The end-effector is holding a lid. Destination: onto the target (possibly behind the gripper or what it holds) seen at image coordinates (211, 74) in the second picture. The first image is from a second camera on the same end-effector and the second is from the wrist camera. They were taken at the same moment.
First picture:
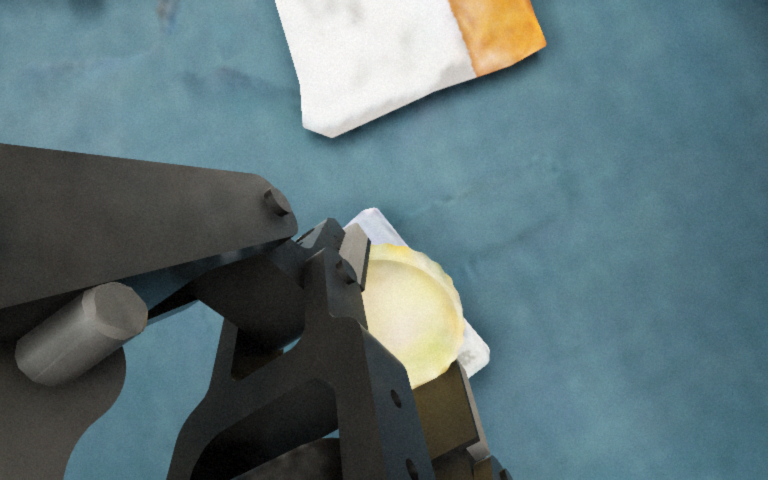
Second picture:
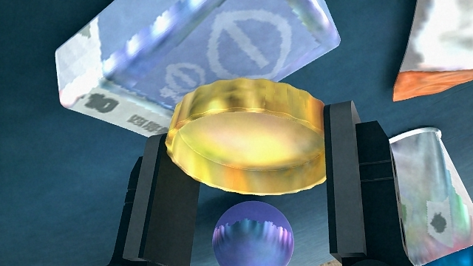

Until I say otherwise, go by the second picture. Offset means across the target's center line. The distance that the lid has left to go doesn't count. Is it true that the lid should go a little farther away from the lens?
No

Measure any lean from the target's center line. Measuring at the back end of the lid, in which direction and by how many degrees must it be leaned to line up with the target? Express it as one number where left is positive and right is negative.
-22.8°

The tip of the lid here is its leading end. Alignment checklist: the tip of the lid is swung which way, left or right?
right

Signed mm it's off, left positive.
-5.7 mm

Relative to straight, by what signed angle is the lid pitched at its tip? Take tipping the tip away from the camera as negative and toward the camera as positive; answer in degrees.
-8.0°
